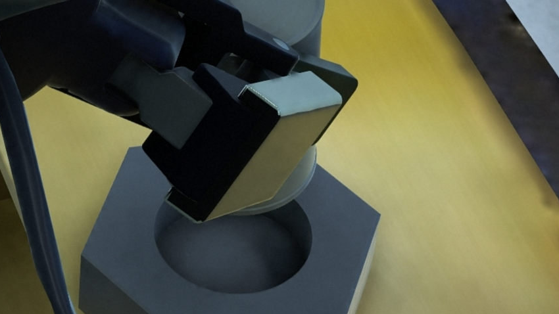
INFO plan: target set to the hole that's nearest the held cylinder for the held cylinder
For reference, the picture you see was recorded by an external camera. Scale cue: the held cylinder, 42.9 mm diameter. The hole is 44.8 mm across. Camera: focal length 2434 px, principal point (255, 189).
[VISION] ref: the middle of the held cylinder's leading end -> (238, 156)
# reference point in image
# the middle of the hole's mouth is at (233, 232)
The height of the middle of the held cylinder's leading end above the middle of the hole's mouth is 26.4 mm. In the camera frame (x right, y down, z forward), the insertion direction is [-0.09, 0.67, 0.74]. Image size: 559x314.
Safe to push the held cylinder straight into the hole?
No. Swing the held cylinder's top 3.7° right, pivoting on its leading end. Shift the held cylinder 1.0 mm right and 4.6 mm toward the camera. Then slide it straight in.
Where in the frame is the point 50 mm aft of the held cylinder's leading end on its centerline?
(241, 28)
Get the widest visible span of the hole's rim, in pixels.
159 px
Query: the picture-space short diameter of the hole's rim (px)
118 px
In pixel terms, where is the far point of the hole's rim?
(240, 175)
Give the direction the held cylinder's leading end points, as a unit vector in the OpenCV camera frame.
[-0.02, 0.66, 0.75]
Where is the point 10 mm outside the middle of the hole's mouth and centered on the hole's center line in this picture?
(236, 209)
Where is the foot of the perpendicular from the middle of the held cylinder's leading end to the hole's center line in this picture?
(240, 169)
